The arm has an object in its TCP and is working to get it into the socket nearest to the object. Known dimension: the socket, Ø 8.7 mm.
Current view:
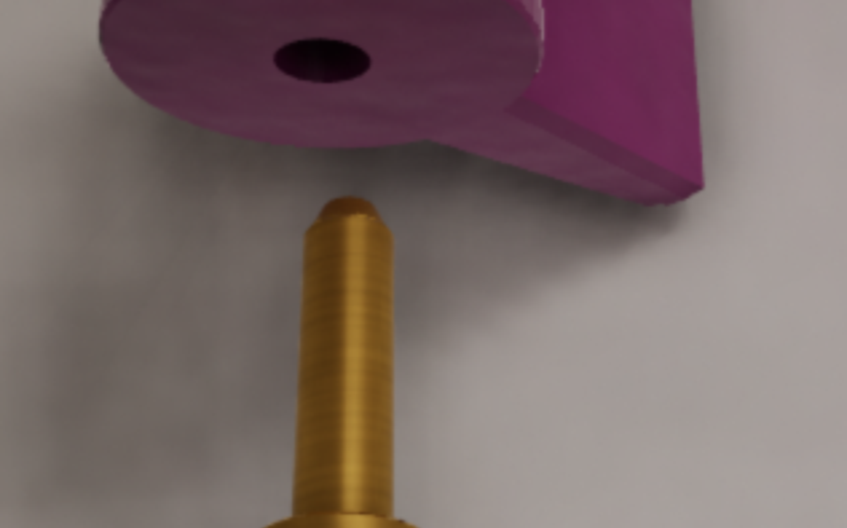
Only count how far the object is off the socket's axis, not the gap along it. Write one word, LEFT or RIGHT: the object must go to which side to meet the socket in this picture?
LEFT
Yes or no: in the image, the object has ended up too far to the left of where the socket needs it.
No
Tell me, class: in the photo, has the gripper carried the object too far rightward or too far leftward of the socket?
It has carried it too far rightward.
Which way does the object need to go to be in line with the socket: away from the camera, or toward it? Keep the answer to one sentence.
It needs to go toward the camera.
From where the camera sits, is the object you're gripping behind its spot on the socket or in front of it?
Behind
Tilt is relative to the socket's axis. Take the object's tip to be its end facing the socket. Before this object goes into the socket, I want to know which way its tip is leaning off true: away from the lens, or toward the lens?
Away from the lens
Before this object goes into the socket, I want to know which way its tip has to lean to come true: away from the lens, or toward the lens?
Toward the lens
